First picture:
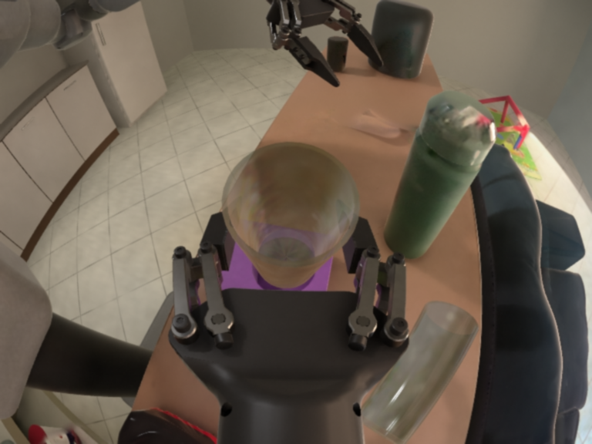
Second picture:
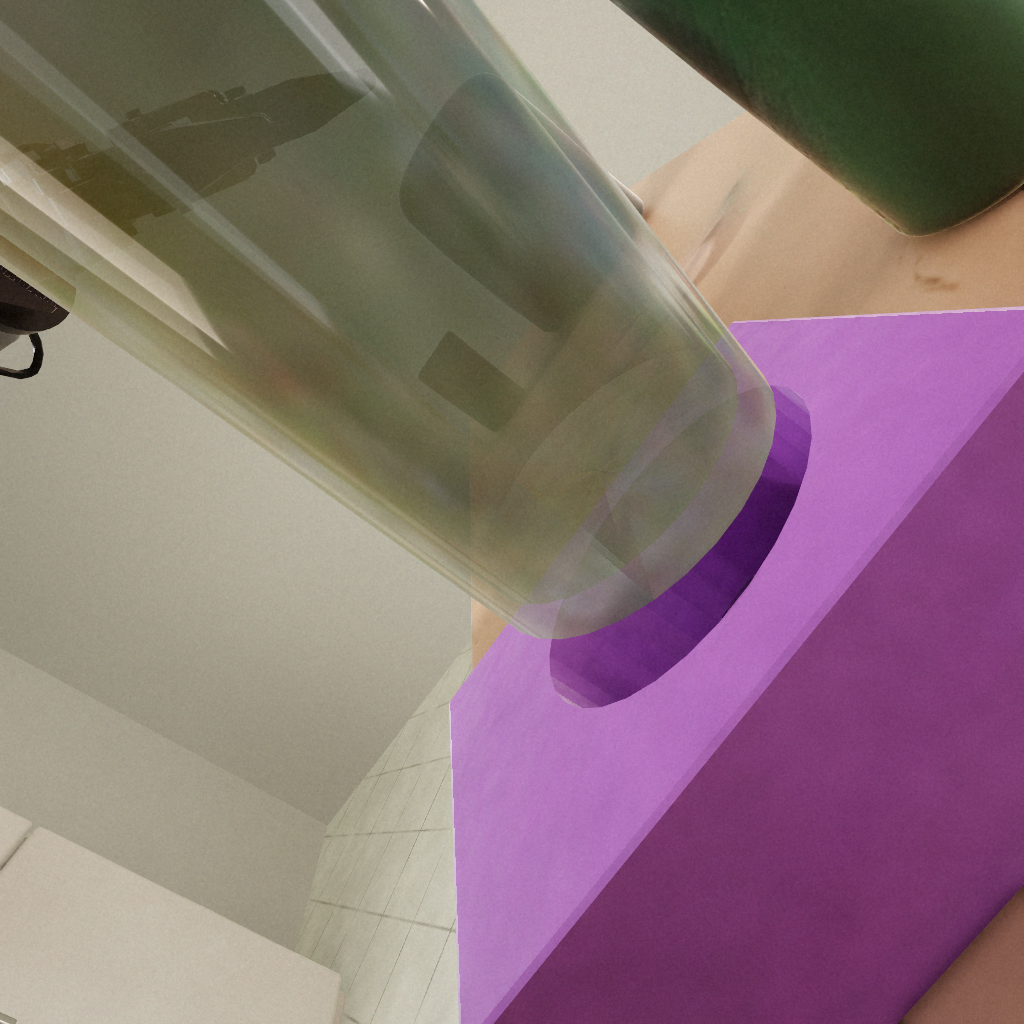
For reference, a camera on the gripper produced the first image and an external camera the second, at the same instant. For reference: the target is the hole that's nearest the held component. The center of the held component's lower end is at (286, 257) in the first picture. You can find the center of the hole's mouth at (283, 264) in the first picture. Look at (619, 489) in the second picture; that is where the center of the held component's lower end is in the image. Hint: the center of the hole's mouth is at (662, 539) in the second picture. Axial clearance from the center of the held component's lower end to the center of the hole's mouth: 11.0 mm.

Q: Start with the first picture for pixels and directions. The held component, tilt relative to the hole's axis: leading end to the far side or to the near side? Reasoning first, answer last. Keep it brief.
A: Leading end at (286, 257)
50 mm back along its center line: (287, 243)
If it were straight, that would be at (282, 231)
The difference has a component of 12.1 px to the near side
At about 1.04 px/mm, that's 12.1 / 1.04 = 11.6 mm
Its rear end leans asin(11.6 / 50) = 13° that way, so its leading end points to the far side
=> Far side

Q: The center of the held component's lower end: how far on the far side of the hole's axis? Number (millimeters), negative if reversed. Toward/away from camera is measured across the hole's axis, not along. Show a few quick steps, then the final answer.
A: The first picture: leading end at (286, 257), hole at (283, 264)
The second picture: leading end at (619, 489), hole at (662, 539)
Let g be the gap along the axis, d the offset away from the first picture's camera, and s the offset to the right in the first picture
s ≈ 3.6 mm
In the first picture it looks 6.5 mm out along the axis: 0.42 g + 0.91 d - 0.01 s = 6.5
In the second picture it looks 11.3 mm out along the axis: 0.92 g + 0.36 d + 0.12 s = 11.3
Solving: g = 11.0 mm, d = 2.1 mm
=> +2.1

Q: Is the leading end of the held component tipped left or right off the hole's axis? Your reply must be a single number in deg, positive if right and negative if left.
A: -3
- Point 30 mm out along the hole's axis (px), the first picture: (281, 251)
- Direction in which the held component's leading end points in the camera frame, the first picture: [-0.05, 0.36, 0.93]
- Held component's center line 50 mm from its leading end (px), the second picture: (412, 291)
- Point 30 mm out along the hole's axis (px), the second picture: (528, 443)
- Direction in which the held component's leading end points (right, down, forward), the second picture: [0.69, 0.59, 0.41]
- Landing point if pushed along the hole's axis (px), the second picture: (666, 523)
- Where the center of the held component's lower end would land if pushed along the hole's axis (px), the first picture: (286, 262)
